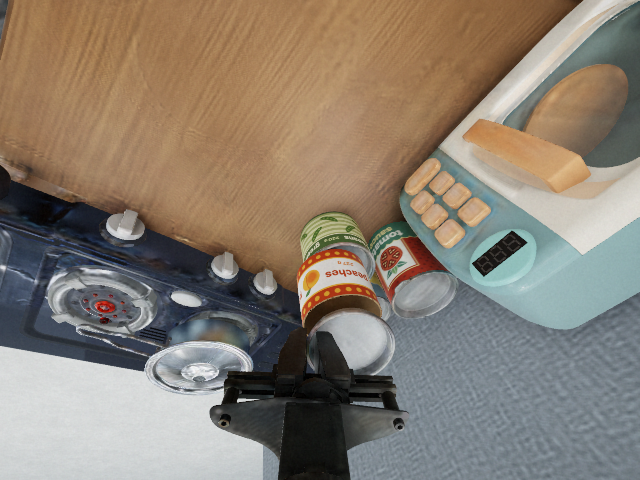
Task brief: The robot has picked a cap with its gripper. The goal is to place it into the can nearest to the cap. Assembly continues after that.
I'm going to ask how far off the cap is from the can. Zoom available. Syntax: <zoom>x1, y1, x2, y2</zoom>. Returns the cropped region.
<zoom>270, 250, 400, 380</zoom>
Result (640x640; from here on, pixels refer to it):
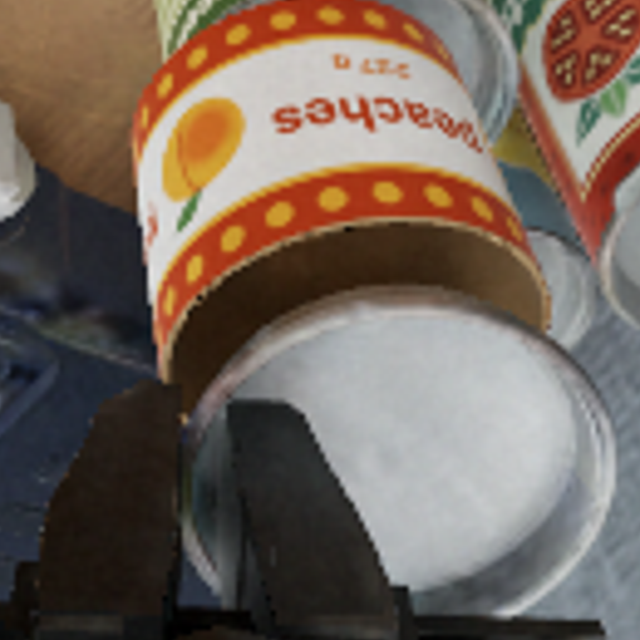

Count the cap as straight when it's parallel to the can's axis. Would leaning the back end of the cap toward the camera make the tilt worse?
Yes

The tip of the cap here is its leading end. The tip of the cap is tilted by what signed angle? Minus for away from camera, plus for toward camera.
-16°

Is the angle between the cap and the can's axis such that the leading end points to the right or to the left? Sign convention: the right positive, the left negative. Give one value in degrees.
2

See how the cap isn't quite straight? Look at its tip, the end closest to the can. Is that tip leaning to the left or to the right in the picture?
Right
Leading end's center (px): (387, 444)
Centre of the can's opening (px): (358, 348)
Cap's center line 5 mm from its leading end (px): (392, 468)
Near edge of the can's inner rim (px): (325, 227)
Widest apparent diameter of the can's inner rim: 382 px
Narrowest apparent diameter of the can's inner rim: 228 px
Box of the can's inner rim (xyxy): [169, 219, 543, 459]
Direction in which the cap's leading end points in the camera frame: [-0.06, -0.38, 0.92]
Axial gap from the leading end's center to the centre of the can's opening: 17.5 mm
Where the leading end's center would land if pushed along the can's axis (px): (362, 350)
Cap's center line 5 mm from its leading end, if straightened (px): (395, 473)
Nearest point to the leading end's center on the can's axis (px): (383, 443)
